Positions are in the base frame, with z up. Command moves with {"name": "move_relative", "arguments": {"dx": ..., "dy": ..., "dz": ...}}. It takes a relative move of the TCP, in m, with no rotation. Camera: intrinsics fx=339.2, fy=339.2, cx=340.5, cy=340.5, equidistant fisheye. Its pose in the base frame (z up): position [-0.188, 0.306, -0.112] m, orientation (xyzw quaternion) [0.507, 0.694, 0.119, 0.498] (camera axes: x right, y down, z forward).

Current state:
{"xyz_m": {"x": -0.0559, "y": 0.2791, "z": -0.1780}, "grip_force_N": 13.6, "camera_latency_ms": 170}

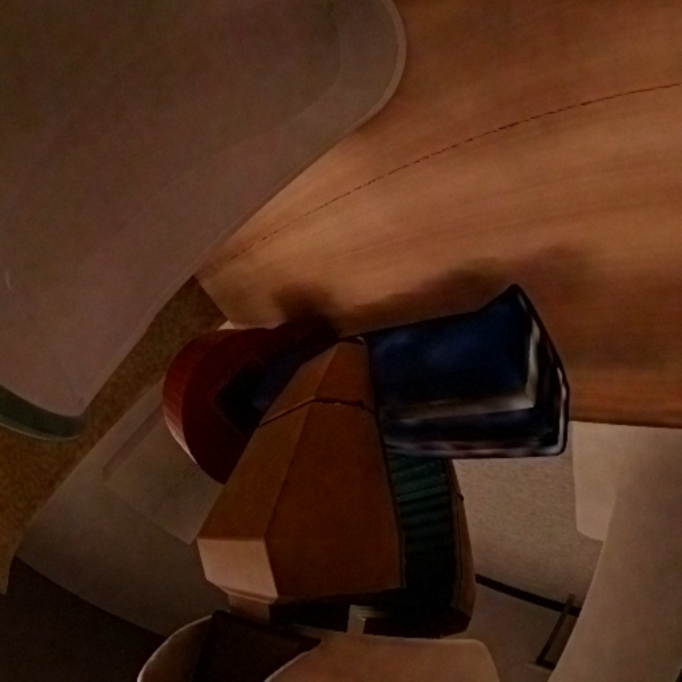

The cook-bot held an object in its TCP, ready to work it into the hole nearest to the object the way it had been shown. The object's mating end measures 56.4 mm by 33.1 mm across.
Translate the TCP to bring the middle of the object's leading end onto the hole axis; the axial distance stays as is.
{"name": "move_relative", "arguments": {"dx": -0.0055, "dy": -0.0041, "dz": 0.0133}}
